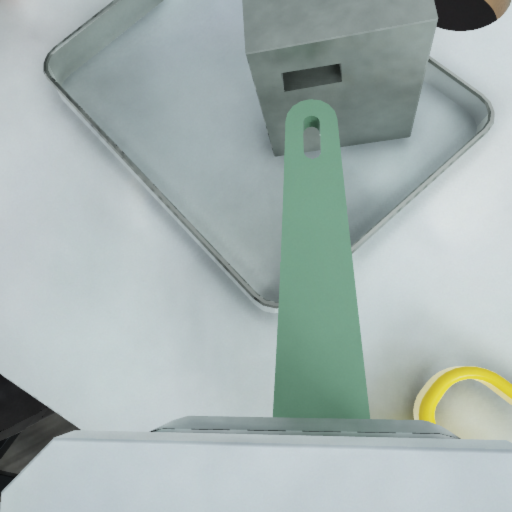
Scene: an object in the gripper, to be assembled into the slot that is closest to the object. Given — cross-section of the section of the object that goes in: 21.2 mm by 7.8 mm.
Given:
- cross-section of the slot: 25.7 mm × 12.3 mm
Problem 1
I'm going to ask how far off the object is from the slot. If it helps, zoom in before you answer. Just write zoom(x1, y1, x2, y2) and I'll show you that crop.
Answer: zoom(190, 20, 450, 280)
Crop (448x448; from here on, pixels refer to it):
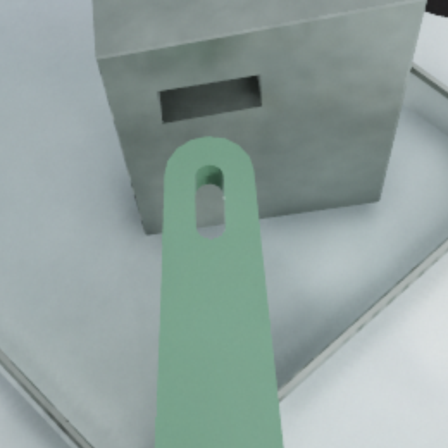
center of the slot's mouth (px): (210, 99)
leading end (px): (207, 146)
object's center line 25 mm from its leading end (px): (210, 236)
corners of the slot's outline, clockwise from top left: (156, 91), (261, 73), (261, 107), (162, 123)
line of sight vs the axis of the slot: 51°
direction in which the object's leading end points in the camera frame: [0.01, -0.94, 0.33]

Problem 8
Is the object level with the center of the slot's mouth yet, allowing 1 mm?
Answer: no
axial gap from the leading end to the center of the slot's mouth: 15.1 mm
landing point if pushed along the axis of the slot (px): (202, 96)

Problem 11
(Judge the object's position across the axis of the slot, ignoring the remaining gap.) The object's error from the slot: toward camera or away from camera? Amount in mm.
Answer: Toward camera, 1.7 mm.

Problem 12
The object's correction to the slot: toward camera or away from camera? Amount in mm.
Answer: Away from camera, 1.7 mm.

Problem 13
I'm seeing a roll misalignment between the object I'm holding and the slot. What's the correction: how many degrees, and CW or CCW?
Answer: 4° CCW

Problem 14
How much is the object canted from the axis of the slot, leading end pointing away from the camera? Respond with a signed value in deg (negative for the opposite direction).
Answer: 1

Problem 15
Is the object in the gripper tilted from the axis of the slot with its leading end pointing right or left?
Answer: right

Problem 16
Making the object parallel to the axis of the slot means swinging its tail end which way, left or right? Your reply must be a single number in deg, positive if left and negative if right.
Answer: -4
